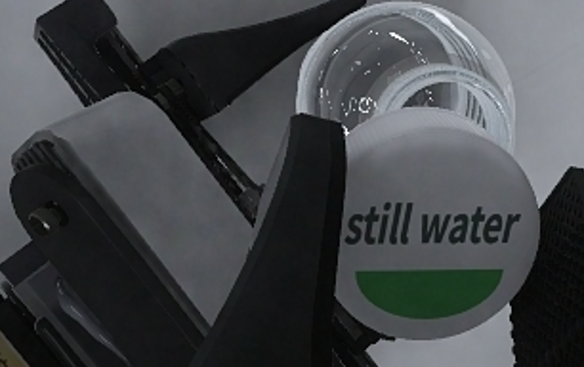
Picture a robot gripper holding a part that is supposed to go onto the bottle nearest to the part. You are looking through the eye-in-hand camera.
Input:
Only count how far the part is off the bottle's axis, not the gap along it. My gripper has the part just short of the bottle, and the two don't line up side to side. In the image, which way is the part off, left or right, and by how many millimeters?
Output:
Left, 10.7 mm

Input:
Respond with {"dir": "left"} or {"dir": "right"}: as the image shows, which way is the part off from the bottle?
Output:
{"dir": "left"}

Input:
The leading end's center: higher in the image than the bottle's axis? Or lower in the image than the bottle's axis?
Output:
lower

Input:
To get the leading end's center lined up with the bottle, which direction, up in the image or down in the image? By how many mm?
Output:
up, 6.5 mm

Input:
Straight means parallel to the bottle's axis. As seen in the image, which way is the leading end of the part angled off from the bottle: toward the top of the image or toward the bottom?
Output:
top

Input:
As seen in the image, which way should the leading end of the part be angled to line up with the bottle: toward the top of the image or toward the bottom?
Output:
bottom
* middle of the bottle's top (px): (449, 139)
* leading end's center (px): (414, 209)
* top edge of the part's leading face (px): (418, 105)
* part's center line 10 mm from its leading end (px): (429, 234)
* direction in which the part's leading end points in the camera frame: [-0.15, -0.25, 0.96]

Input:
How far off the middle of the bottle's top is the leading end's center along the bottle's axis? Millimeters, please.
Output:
Can't tell exactly from nearly end-on: probably 29 to 46 mm. A side view would settle it.
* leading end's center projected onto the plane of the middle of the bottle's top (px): (392, 173)
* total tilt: 10°
